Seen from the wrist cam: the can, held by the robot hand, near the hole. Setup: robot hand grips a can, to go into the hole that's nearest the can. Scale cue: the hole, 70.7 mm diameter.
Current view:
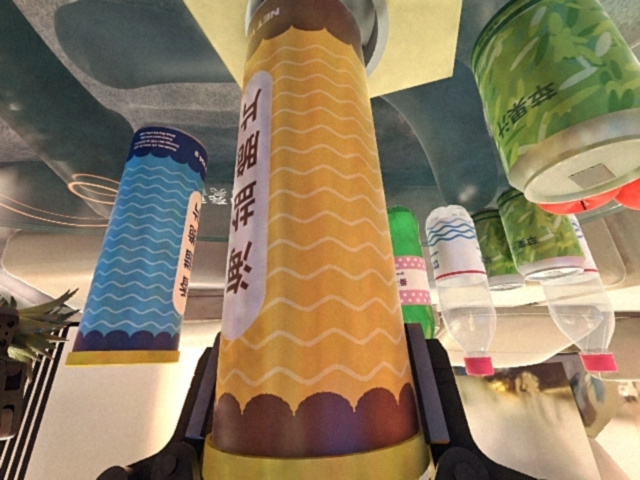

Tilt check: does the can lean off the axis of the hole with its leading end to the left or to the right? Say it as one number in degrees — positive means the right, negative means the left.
-1
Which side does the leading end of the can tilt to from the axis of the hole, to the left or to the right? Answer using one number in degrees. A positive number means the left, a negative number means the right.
+1
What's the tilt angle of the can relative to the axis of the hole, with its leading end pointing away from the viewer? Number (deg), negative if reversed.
+1
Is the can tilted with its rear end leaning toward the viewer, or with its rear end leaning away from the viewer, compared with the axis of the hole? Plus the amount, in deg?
1 degree toward
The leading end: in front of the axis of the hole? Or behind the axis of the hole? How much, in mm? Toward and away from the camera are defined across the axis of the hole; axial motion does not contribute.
5.0 mm behind
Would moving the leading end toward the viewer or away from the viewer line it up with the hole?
toward
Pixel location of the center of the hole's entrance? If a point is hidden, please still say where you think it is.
(317, 41)
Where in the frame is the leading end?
(304, 52)
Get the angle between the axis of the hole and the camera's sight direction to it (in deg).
33
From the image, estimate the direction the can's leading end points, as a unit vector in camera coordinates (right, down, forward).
[-0.04, -0.92, 0.39]
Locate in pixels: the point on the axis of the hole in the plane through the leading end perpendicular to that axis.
(317, 44)
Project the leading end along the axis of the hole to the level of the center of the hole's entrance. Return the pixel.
(304, 50)
